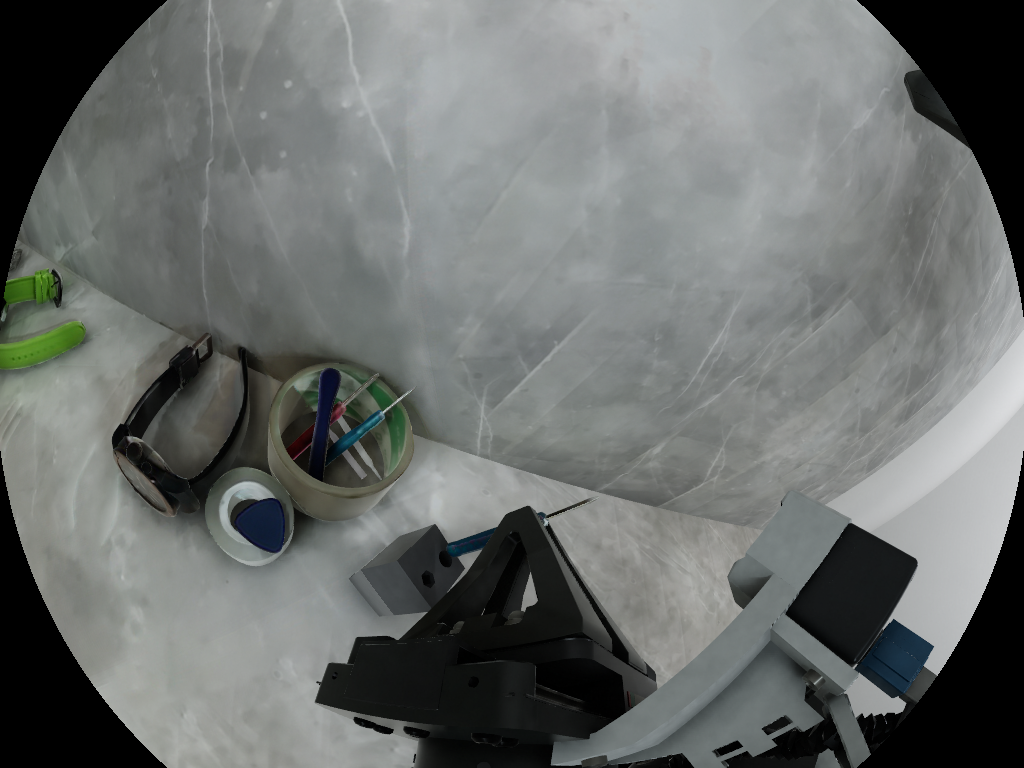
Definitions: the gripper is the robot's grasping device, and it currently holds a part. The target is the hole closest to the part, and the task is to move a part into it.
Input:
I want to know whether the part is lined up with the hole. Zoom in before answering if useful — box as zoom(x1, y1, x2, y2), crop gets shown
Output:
zoom(420, 520, 520, 620)
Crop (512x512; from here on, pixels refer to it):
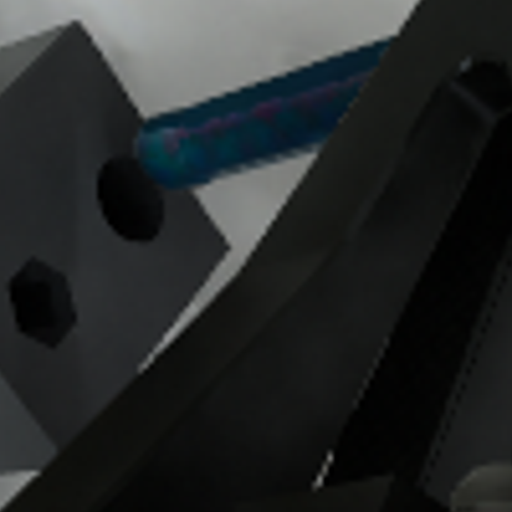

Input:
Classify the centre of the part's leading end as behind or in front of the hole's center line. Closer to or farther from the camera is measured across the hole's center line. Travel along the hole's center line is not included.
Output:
behind

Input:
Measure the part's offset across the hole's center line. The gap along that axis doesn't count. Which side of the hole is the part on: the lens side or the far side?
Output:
the far side

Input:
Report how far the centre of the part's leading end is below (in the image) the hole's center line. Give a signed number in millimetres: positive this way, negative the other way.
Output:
-3.6

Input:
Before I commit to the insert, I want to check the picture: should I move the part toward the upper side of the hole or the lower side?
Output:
Move it toward the lower side in the picture.

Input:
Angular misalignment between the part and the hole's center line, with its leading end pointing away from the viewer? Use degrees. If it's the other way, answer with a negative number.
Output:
-3.5

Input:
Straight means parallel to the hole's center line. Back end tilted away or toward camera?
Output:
away
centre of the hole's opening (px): (130, 200)
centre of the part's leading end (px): (149, 157)
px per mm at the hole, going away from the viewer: 6.8
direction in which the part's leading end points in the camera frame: [-0.84, 0.46, 0.30]
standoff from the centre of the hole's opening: 1.1 mm
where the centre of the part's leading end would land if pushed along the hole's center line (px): (141, 159)
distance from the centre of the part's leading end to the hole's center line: 5.0 mm
